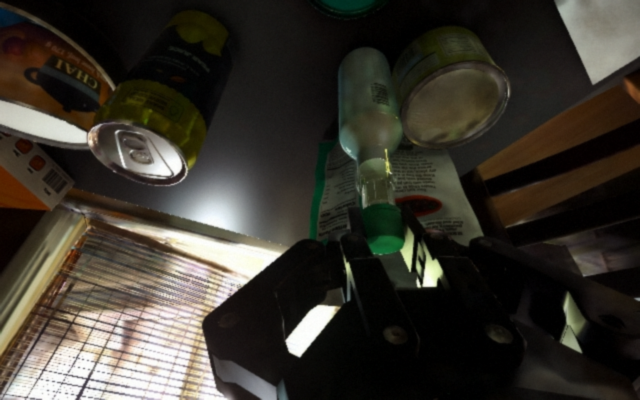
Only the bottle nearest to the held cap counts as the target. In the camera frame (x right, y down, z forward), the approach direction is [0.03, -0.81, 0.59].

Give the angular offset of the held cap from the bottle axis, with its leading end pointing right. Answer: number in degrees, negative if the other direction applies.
0

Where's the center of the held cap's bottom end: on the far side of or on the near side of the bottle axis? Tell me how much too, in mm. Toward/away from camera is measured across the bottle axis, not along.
near side, 7 mm

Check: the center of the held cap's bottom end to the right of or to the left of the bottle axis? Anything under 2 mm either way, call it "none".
none

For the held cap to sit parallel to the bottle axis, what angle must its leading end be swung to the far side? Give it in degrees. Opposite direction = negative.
0
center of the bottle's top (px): (379, 208)
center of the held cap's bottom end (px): (379, 215)
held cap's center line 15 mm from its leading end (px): (382, 237)
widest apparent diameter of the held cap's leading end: 43 px
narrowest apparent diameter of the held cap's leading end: 22 px
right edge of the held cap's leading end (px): (401, 212)
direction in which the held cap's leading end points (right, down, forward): [0.02, -0.81, 0.59]
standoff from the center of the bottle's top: 9 mm
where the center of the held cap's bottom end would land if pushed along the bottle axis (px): (378, 202)
